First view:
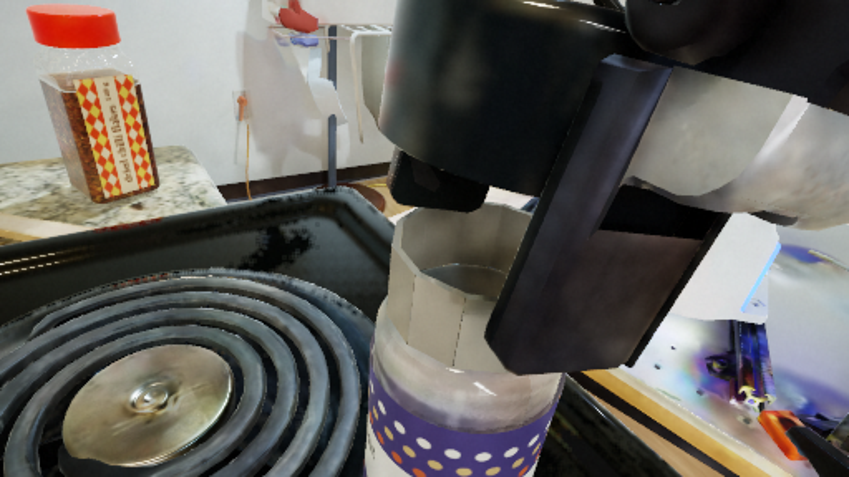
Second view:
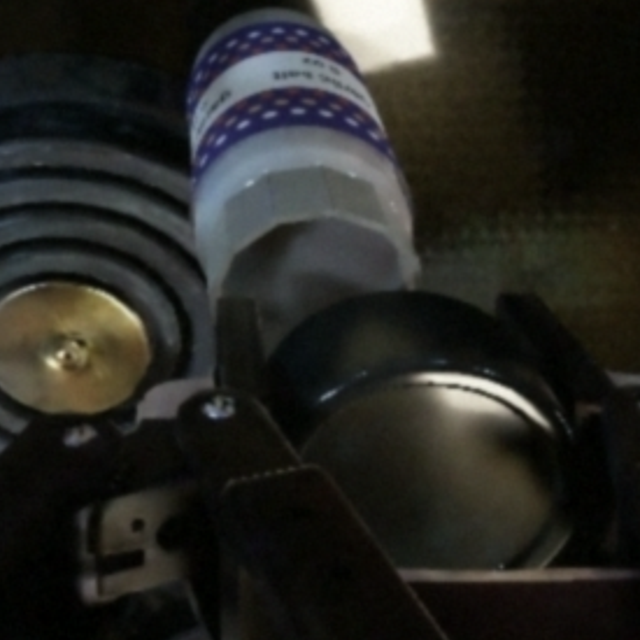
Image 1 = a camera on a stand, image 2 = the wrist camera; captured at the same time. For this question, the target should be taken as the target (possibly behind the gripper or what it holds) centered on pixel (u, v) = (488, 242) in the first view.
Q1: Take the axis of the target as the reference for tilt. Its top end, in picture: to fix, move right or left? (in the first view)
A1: left
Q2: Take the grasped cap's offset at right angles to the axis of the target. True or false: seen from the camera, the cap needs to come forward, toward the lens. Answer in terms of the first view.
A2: False
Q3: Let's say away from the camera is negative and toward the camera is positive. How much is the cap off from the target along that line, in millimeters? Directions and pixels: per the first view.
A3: +10.3 mm
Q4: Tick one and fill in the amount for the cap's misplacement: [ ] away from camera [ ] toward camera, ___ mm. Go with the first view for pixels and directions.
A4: Toward camera, 10.3 mm
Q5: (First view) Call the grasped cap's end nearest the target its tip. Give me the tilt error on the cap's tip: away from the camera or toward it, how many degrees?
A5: Toward the camera, 3°
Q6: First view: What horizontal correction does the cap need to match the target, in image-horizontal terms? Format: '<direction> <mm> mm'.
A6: left 1.5 mm
